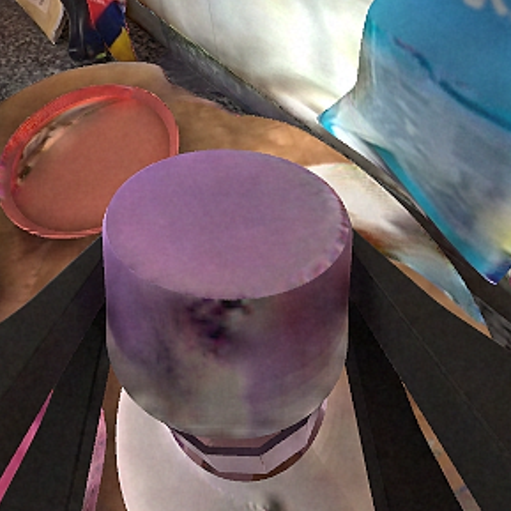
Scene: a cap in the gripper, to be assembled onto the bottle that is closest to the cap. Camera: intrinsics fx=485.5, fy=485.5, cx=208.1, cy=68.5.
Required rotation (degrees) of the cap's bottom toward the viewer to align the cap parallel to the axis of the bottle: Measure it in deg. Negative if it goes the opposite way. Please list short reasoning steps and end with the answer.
Bottom at (225, 318)
20 mm back along its center line: (225, 239)
If it were straight, that would be at (214, 278)
The difference has a component of 38.3 px away from the viewer
At about 5.15 px/mm, that's 38.3 / 5.15 = 7.4 mm
Its tail end leans asin(7.4 / 20) = 22° that way, so its bottom points toward the viewer
Answer: -22

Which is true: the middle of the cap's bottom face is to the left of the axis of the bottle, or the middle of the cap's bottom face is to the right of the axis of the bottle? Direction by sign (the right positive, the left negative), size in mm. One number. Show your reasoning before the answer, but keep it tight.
Bottom at (225, 318), bottle at (233, 341)
Gap along the axis ≈ 14.8 mm
Pushed straight on, it lands at (232, 341)
Its miss has a component of 0.3 px to the left
Scale that way ≈ 4.39 px/mm
Offset = 0.3 / 4.39 = 0.1 mm
Answer: -0.1

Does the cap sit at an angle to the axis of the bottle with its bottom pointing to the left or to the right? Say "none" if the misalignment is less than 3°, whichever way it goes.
Left

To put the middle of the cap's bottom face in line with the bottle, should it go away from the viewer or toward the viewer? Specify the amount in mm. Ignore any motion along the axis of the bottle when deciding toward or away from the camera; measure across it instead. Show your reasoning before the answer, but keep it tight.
Bottom at (225, 318), bottle at (233, 341)
Gap along the axis ≈ 14.8 mm
Pushed straight on, it lands at (232, 341)
Its miss has a component of 0.2 px away from the viewer
Scale that way ≈ 4.74 px/mm
Offset = 0.2 / 4.74 = 0.0 mm
Answer: 0.0 mm
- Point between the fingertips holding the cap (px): (225, 250)
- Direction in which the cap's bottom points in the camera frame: [0.01, 0.94, 0.33]
